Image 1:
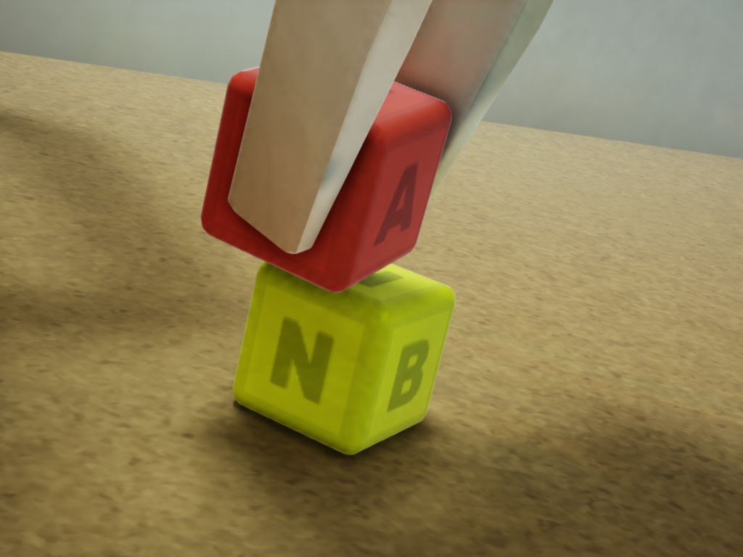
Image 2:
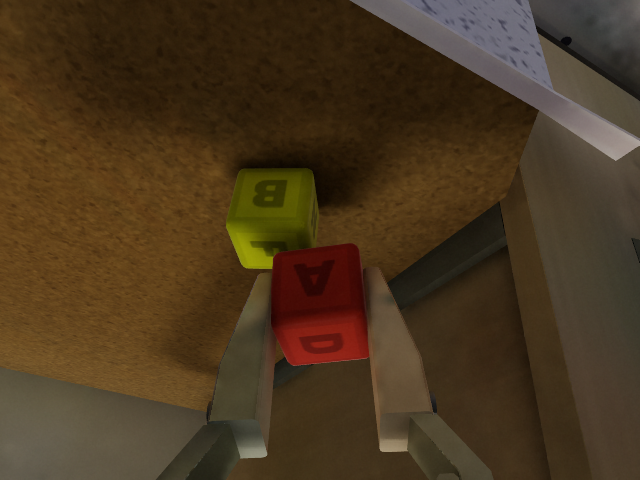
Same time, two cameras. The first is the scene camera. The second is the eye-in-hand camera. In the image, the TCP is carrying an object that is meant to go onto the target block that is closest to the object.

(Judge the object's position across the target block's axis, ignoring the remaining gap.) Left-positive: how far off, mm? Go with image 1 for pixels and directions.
12.3 mm
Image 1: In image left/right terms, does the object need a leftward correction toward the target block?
No
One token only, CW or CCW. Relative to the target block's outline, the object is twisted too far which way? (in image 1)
CCW
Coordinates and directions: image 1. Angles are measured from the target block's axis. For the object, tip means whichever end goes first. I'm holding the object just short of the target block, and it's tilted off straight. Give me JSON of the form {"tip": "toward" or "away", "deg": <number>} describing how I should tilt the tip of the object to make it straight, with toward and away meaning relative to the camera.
{"tip": "toward", "deg": 8.0}
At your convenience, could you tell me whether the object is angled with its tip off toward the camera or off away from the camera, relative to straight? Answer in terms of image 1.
Away
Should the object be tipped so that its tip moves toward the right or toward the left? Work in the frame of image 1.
Its tip should move toward the right.
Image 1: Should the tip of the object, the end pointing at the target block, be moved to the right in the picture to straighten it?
Yes
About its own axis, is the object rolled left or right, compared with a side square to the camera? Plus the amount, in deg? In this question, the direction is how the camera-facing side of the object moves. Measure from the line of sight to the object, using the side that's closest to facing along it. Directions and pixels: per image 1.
left, 25.5°
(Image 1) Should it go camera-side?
No.
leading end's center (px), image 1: (307, 245)
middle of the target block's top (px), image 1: (361, 272)
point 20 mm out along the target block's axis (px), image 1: (381, 185)
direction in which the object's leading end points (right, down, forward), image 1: [-0.24, 0.88, 0.41]
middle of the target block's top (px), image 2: (270, 250)
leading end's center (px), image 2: (321, 270)
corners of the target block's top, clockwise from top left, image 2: (225, 227), (303, 228), (311, 271), (242, 269)
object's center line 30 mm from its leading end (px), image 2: (323, 333)
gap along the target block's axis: 8.7 mm
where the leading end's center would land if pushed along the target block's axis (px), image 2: (323, 253)
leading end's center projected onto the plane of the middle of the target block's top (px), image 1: (299, 284)
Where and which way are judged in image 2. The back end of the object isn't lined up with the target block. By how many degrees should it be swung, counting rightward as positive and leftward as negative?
-5.0°
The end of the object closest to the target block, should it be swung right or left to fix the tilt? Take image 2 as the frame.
It should be swung right.
